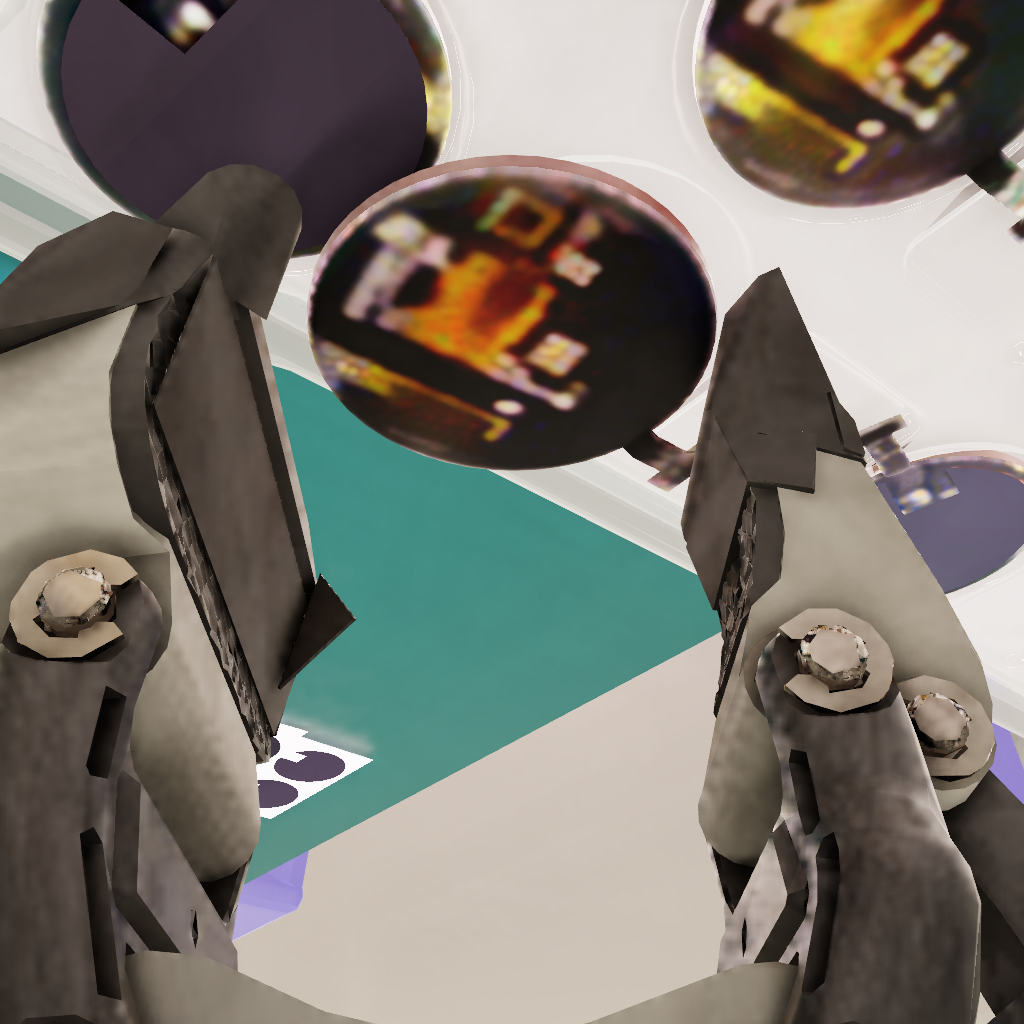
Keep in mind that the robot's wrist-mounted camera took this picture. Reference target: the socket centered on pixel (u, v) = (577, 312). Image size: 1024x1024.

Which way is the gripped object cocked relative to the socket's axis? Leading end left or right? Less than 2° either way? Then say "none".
Right
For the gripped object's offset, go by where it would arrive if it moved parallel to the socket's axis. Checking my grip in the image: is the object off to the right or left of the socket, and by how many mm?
Left, 8.3 mm
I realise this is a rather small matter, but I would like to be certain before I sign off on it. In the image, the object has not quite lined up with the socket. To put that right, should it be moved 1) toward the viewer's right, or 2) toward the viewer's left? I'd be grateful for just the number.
1
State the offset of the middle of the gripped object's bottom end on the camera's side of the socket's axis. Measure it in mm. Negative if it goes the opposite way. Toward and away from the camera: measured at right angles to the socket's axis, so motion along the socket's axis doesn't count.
20.5
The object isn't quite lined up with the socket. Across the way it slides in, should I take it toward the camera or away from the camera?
away
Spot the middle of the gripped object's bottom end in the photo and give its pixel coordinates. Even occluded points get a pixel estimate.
(511, 323)
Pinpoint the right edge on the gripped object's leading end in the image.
(715, 306)
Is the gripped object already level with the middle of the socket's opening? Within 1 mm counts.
No
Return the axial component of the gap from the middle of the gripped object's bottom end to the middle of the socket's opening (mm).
22.0
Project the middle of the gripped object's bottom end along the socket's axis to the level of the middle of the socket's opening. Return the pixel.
(499, 201)
